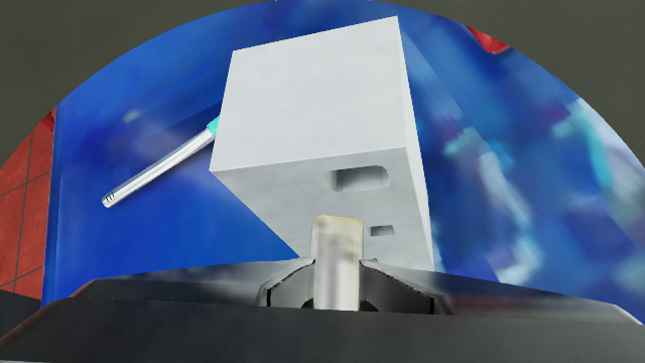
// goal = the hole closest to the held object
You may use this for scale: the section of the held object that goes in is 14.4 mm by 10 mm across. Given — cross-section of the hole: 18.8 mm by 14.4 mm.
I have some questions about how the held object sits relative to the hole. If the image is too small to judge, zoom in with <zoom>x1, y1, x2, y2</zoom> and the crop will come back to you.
<zoom>250, 110, 460, 320</zoom>
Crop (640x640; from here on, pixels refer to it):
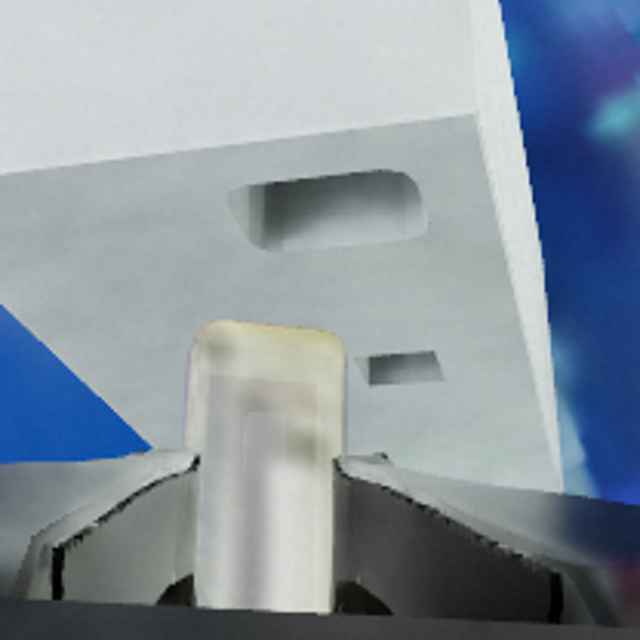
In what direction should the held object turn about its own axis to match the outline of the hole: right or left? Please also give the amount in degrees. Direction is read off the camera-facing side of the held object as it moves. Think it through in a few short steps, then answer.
Across its leading end, its midline runs from [193, 327] to [337, 341]
Matched to the hole, that would run from [196, 338] to [337, 330]
So it's rolled about 26° right
Answer: Left, 26°
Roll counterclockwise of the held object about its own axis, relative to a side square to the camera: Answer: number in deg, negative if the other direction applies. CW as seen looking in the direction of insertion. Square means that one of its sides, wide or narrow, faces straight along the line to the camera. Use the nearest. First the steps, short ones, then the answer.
Across its leading end, its midline runs from [193, 327] to [337, 341]
Square to the camera, that would run from [193, 331] to [339, 336]
So it's rolled about 10° clockwise
Answer: -10
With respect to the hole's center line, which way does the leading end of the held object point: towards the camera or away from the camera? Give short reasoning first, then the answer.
If it were straight, the held object would be seen about 66° from end-on
It's seen about 70° from end-on
Its tail end leans 70 - 66 = 4° away from the camera, so its leading end points towards the camera
Answer: Towards
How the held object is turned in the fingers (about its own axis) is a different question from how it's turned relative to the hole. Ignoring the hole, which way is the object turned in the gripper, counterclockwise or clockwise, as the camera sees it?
It's turned clockwise in the gripper.
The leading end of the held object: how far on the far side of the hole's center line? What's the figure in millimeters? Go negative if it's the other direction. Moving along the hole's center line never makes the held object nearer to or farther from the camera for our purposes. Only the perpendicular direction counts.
1.7
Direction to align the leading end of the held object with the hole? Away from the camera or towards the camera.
Towards
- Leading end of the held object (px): [266, 334]
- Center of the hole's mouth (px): [328, 213]
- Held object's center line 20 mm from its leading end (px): [259, 545]
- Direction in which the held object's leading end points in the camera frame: [0.05, -0.91, 0.42]
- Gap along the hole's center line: 12.4 mm
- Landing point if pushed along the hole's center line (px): [268, 220]
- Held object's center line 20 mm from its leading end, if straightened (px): [260, 542]
